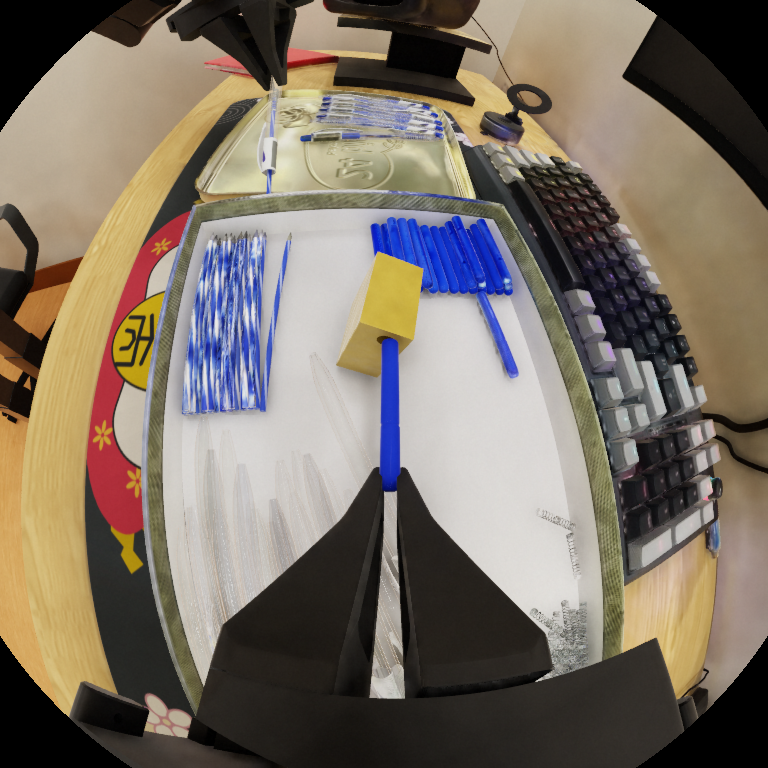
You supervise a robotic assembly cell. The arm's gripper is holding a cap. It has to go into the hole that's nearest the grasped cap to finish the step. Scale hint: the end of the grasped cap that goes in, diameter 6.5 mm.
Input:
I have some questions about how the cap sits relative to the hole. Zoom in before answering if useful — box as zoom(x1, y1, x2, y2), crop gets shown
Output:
zoom(340, 310, 450, 420)
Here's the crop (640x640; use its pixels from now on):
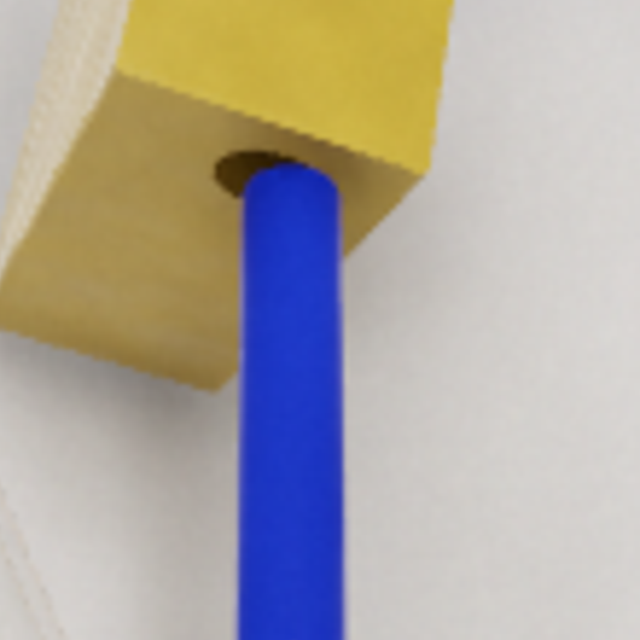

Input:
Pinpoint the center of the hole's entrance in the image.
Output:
(267, 180)

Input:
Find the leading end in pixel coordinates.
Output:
(290, 192)

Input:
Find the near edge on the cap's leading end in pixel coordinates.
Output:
(295, 162)

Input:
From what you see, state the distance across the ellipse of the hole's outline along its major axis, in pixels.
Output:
111

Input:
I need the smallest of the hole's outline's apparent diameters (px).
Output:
55

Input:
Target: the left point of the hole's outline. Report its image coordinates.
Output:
(212, 169)

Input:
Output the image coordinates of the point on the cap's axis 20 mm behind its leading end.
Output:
(291, 459)

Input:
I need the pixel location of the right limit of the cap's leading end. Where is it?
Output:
(340, 195)

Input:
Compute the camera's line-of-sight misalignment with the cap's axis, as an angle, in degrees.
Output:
54

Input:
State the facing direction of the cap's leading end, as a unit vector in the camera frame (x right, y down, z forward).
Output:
[0.01, -0.88, 0.47]

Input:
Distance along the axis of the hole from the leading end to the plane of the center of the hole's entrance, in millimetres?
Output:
0.6 mm

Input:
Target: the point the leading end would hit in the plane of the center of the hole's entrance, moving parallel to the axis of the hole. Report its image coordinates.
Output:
(292, 184)

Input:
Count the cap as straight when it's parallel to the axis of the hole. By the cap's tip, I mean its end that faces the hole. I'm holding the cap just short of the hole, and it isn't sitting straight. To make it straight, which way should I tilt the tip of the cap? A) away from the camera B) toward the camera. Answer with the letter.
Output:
B

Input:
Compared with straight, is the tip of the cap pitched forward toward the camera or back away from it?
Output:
The tip is pitched back away from the camera.

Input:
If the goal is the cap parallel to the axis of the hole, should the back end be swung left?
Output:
yes

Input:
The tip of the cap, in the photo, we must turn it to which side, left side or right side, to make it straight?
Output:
right
